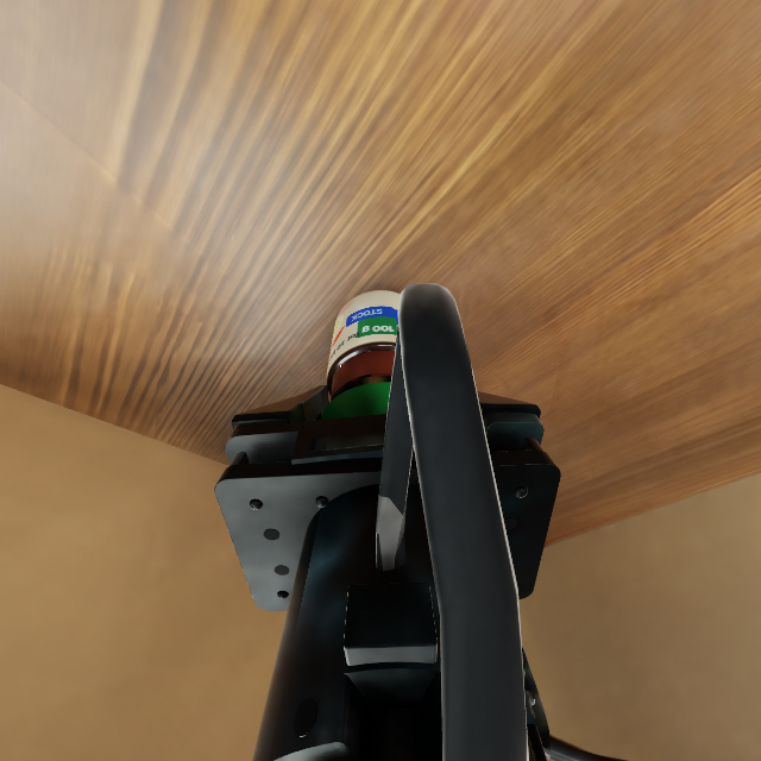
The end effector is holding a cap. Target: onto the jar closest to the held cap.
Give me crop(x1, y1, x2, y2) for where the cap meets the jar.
crop(260, 290, 480, 510)
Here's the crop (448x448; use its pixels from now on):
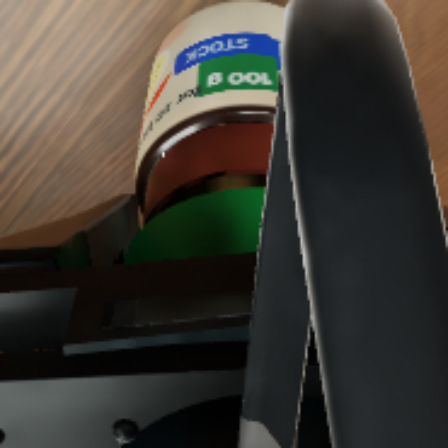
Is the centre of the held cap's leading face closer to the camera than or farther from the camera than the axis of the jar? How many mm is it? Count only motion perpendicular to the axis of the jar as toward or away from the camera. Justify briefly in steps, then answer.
Leading end at x=252, y=274, jar at x=248, y=248
Gap along the axis ≈ 9.5 mm
Pushed straight on, it lands at x=251, y=247
Its miss has a component of 1.3 px closer to the camera
Scale that way ≈ 2.42 px/mm
Offset = 1.3 / 2.42 = 0.5 mm
Answer: 0.5 mm closer
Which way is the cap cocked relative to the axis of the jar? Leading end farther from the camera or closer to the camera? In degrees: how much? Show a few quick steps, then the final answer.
If it were straight, the cap would be seen about 51° from end-on
It's seen about 54° from end-on
Its back end leans 54 - 51 = 3° farther from the camera, so its leading end points closer to the camera
Answer: 3 deg closer
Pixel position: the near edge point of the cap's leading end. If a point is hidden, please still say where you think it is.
x=250, y=187
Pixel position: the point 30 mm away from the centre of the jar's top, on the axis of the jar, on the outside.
x=251, y=342
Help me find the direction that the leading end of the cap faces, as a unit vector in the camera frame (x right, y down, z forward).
[-0.02, -0.72, 0.69]
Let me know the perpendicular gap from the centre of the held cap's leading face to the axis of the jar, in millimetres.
1.0
